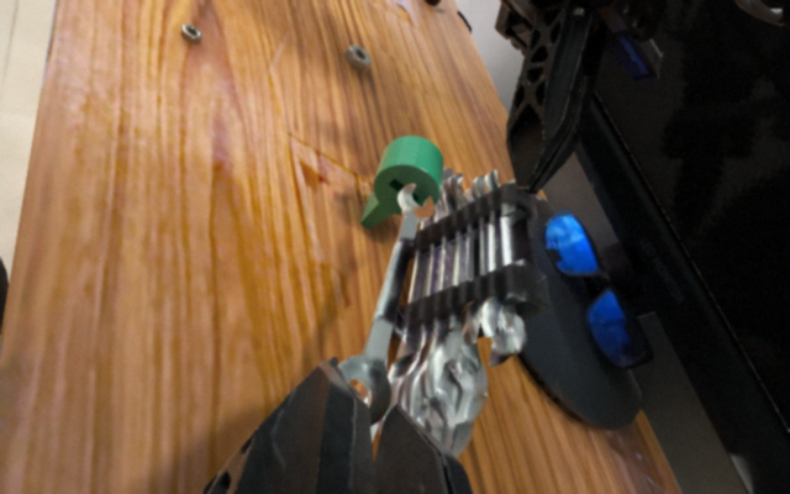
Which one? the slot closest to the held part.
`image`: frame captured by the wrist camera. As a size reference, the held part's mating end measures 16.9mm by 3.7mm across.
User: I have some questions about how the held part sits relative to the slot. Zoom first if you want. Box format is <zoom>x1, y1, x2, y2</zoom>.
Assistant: <zoom>330, 100, 550, 320</zoom>
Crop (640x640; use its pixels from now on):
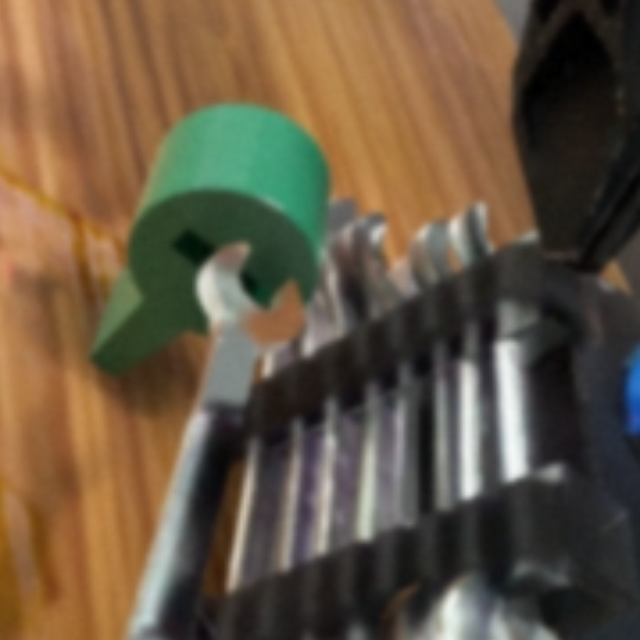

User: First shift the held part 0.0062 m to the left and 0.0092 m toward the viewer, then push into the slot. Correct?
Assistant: Not yet. That move goes the wrong way. Swing the held part's tail end 3° to the right, pivoting on its leading end. Turn it 4° clockwise, as seen from its tail end. Shift the held part 0.0062 m to the left and 0.0092 m away from the viewer. Then slide it straight in.
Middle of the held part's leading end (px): [262, 266]
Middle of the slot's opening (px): [221, 269]
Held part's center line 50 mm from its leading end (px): [187, 522]
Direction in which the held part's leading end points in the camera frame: [0.23, -0.72, 0.65]
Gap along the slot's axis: 0.0081 m
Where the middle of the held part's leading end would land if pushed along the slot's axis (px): [268, 233]
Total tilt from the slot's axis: 3°
